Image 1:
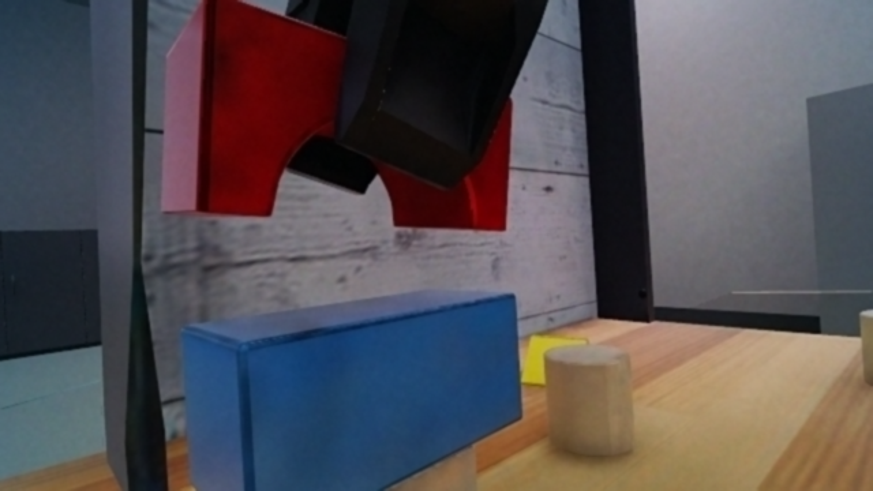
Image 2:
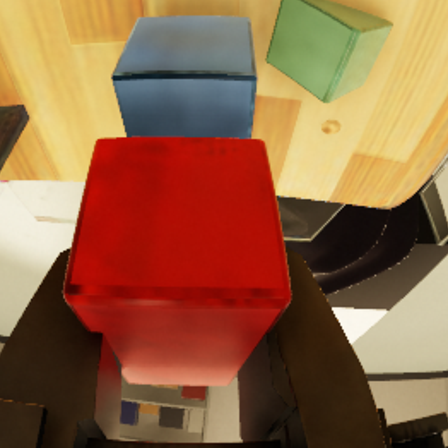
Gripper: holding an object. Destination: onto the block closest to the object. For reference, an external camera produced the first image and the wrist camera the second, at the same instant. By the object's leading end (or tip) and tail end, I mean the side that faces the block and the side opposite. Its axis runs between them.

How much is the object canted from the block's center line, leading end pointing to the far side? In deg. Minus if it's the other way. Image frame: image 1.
+3
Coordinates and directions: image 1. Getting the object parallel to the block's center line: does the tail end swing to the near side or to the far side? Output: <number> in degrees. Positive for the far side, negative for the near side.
+3
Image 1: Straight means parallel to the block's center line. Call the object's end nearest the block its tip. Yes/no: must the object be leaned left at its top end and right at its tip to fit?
yes
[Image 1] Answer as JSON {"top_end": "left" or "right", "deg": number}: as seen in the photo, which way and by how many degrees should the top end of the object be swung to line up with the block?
{"top_end": "left", "deg": 6}
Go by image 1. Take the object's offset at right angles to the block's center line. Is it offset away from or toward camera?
Toward
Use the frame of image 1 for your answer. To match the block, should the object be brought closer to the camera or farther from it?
Farther
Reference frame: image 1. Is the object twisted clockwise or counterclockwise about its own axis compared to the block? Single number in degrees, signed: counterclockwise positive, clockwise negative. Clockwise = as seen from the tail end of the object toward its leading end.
-3
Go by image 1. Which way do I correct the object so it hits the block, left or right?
right
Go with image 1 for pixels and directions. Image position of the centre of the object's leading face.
(350, 223)
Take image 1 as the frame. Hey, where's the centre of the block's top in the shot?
(367, 306)
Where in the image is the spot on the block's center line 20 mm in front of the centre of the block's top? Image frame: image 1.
(361, 207)
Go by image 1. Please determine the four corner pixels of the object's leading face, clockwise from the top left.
(159, 214), (197, 213), (508, 232), (424, 229)
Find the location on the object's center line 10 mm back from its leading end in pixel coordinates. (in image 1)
(352, 173)
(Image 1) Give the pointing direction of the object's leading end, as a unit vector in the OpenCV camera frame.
[-0.05, 1.00, 0.02]
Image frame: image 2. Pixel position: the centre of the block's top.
(189, 174)
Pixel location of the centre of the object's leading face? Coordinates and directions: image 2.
(181, 236)
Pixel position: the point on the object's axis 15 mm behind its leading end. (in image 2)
(179, 295)
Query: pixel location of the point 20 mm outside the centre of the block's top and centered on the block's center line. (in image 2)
(181, 243)
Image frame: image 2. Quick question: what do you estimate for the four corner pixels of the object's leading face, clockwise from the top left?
(94, 137), (266, 138), (228, 291), (134, 289)
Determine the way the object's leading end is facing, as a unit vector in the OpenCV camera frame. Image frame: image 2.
[0.04, -0.86, 0.51]
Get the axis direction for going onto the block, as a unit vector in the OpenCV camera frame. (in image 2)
[0.12, -0.89, 0.44]
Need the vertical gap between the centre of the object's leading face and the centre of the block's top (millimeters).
16.7
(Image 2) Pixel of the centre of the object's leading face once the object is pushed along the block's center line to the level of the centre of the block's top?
(187, 180)
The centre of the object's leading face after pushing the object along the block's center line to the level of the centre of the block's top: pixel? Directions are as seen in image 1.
(355, 308)
